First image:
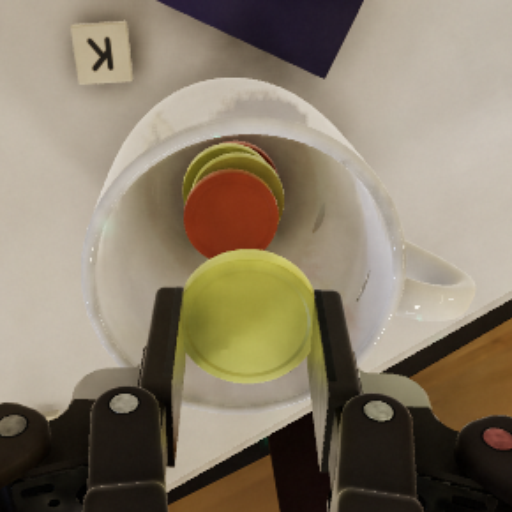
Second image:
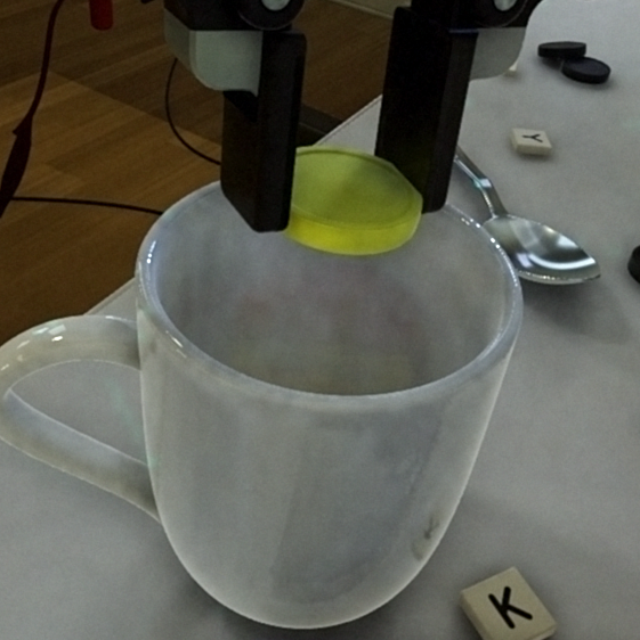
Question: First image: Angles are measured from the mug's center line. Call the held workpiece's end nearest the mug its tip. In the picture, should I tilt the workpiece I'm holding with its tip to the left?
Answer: Yes
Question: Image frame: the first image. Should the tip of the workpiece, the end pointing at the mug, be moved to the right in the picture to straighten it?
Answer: No
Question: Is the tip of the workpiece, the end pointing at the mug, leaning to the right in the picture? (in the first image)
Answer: Yes
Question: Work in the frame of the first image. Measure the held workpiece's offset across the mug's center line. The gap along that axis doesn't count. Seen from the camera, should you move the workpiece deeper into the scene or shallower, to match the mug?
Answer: Shallower
